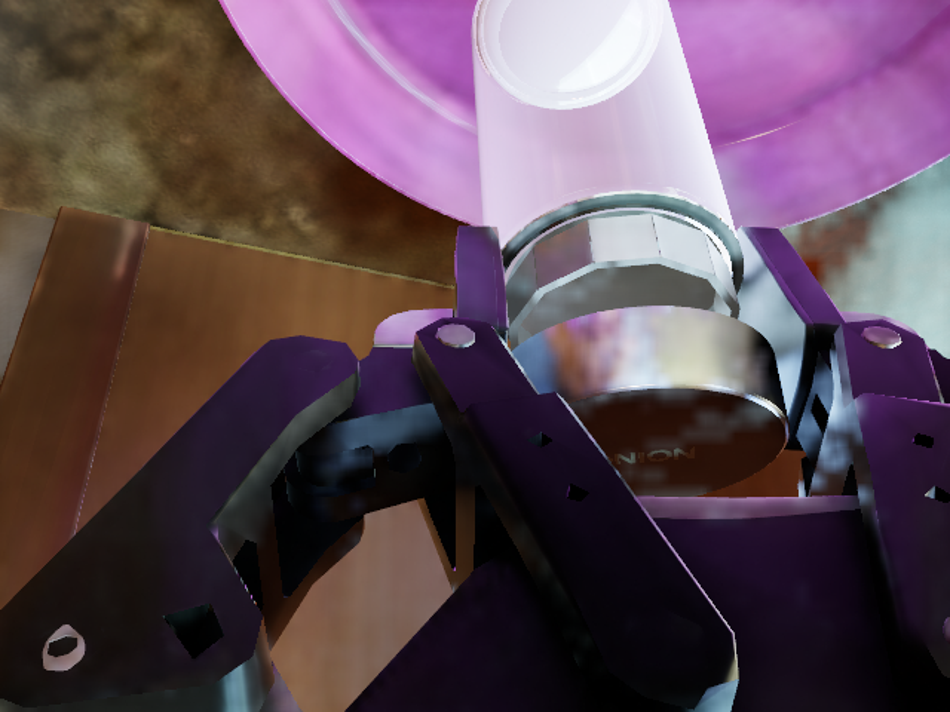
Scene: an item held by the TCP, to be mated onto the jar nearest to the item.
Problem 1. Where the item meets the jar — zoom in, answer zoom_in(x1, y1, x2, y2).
zoom_in(380, 90, 840, 550)
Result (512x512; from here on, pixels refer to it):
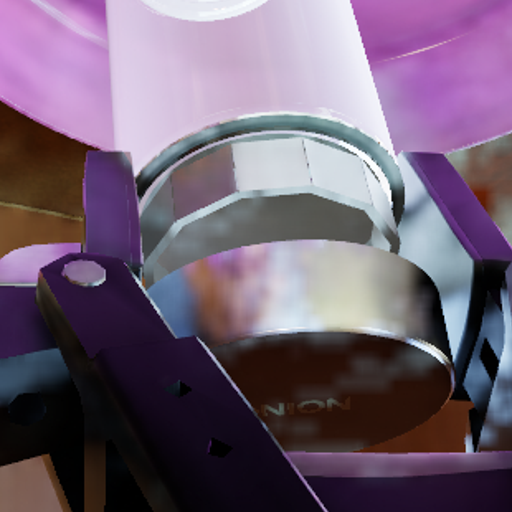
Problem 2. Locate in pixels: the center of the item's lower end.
(280, 323)
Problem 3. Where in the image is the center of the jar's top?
(270, 274)
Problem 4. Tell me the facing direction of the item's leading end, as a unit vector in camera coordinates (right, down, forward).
[-0.02, -0.86, 0.50]
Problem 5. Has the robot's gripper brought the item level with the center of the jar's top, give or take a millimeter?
no
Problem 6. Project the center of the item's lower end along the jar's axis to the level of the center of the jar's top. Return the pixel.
(271, 273)
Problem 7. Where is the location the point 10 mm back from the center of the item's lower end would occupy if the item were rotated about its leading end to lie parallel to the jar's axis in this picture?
(290, 383)
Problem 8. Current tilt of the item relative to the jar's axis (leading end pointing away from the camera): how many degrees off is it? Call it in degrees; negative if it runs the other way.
-7.4
